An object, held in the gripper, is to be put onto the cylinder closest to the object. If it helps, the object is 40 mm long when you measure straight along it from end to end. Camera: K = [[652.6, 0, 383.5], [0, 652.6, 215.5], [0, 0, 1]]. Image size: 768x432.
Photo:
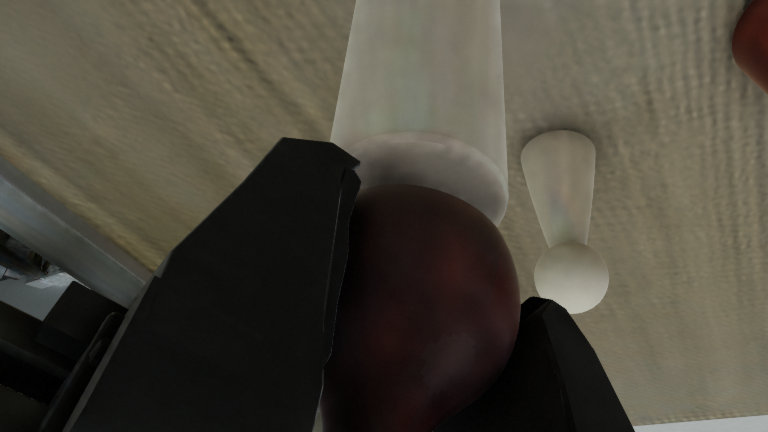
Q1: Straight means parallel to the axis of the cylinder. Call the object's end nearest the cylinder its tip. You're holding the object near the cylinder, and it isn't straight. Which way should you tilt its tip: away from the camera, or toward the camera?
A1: toward
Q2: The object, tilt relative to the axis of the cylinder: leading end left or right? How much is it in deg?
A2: 8° right
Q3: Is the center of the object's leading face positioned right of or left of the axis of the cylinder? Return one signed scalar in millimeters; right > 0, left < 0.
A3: 0.5
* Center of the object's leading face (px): (414,252)
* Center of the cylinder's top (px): (413,206)
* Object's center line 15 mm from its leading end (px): (393,336)
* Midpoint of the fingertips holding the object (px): (407,271)
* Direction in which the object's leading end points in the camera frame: [0.21, -0.72, 0.66]
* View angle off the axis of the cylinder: 51°
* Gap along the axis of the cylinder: 8.5 mm
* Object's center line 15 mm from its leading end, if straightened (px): (408,343)
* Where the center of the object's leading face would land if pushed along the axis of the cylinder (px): (417,207)
